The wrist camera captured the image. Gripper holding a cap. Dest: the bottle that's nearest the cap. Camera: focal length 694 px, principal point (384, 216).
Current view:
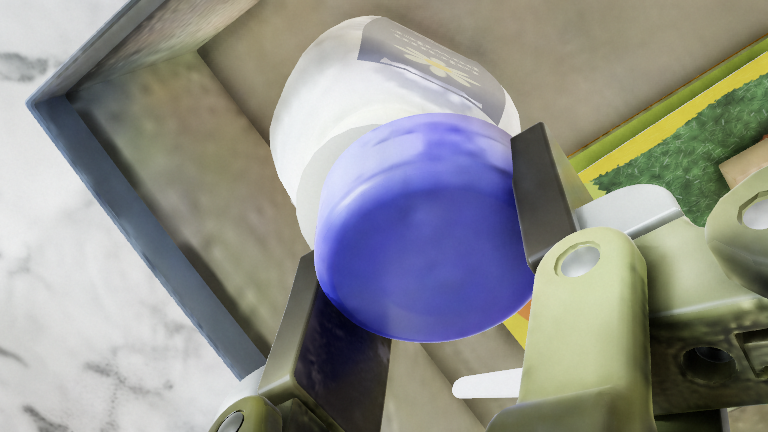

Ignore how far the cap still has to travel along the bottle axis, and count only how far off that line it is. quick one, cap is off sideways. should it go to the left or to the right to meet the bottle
to the left

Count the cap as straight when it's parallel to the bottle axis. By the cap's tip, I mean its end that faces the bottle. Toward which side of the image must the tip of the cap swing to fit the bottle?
Right

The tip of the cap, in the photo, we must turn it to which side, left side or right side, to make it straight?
right

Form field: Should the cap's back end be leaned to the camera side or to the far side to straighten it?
The back end should be leaned 17° to the camera side.

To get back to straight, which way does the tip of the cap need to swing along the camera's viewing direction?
Away from the camera

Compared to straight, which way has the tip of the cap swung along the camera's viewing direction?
Toward the camera

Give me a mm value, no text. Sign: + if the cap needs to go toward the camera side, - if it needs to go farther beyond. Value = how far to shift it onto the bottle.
-8.6

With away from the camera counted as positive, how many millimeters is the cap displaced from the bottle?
-8.6 mm
